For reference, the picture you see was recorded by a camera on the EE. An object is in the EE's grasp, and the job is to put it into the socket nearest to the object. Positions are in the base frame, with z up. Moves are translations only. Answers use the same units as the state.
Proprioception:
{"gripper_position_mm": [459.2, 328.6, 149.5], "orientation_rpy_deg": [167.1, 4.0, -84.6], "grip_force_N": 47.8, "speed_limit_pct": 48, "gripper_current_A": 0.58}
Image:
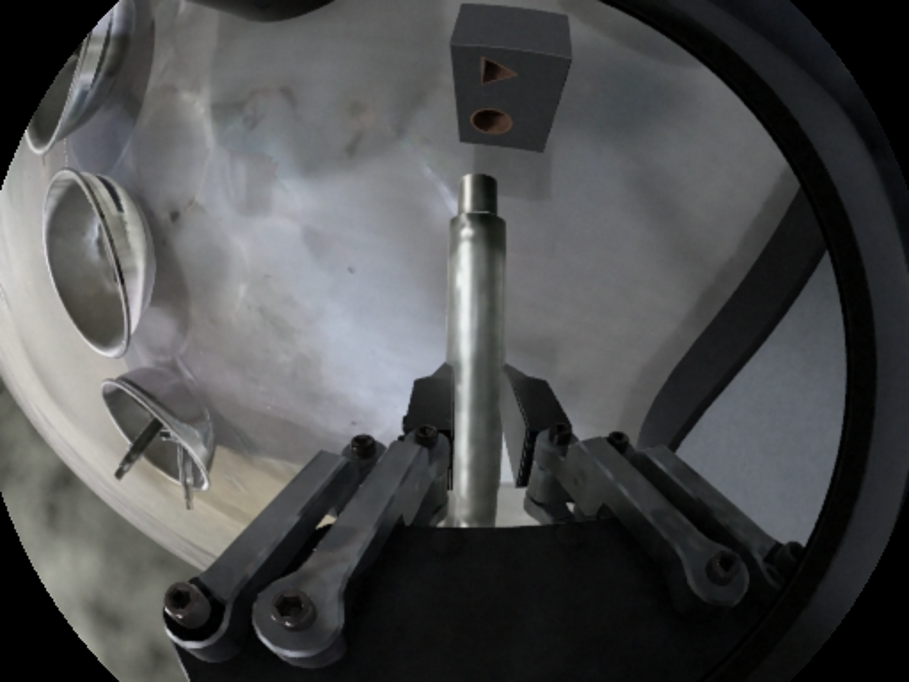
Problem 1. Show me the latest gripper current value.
0.58 A
